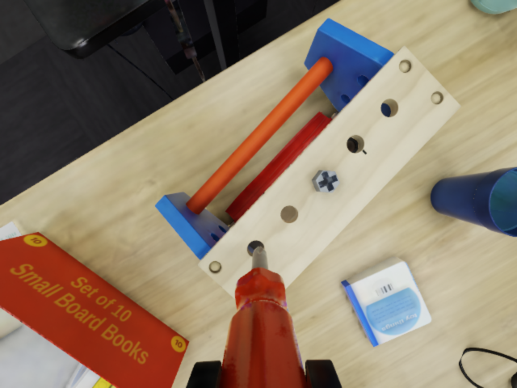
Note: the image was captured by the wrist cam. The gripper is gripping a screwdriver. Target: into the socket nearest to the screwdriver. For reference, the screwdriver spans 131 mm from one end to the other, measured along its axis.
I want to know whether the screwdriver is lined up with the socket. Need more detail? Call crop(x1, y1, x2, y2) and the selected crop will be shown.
crop(200, 180, 300, 280)
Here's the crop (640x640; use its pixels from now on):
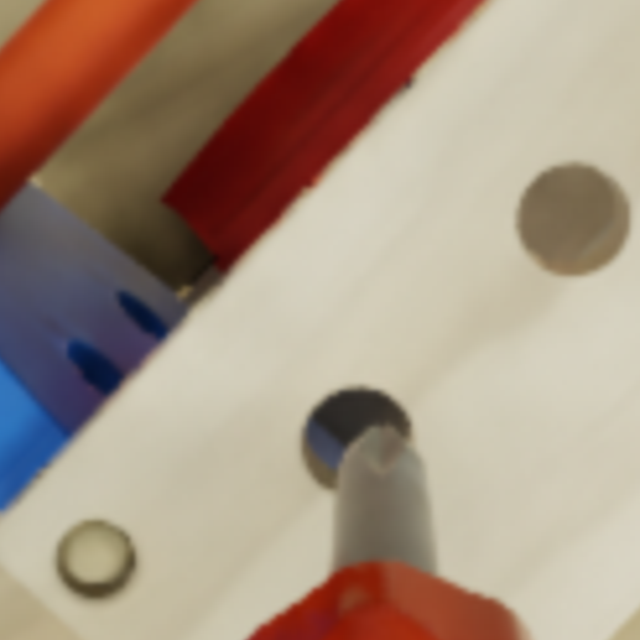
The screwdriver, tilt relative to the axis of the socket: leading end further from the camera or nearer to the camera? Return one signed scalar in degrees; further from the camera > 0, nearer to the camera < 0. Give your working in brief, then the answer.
If it were straight, the screwdriver would be seen about 19° from end-on
It's seen about 22° from end-on
Its tail end leans 22 - 19 = 3° further from the camera, so its leading end points nearer to the camera
Answer: -3
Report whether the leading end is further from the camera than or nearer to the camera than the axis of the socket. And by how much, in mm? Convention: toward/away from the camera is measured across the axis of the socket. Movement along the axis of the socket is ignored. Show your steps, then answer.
Leading end at [380, 441], socket at [358, 443]
Gap along the axis ≈ 17.6 mm
Pushed straight in, it lands at [376, 396]
Its miss has a component of 44.5 px nearer to the camera
Scale that way ≈ 7.53 px/mm
Offset = 44.5 / 7.53 = 5.9 mm
Answer: nearer, 5.9 mm
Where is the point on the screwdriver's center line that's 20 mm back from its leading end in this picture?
[383, 518]
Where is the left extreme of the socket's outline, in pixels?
[302, 447]
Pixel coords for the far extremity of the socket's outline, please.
[362, 498]
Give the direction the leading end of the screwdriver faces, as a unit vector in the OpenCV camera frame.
[-0.01, -0.13, 0.99]
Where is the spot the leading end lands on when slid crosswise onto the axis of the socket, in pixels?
[361, 492]
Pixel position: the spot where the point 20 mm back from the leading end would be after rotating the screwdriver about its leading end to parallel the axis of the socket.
[387, 505]
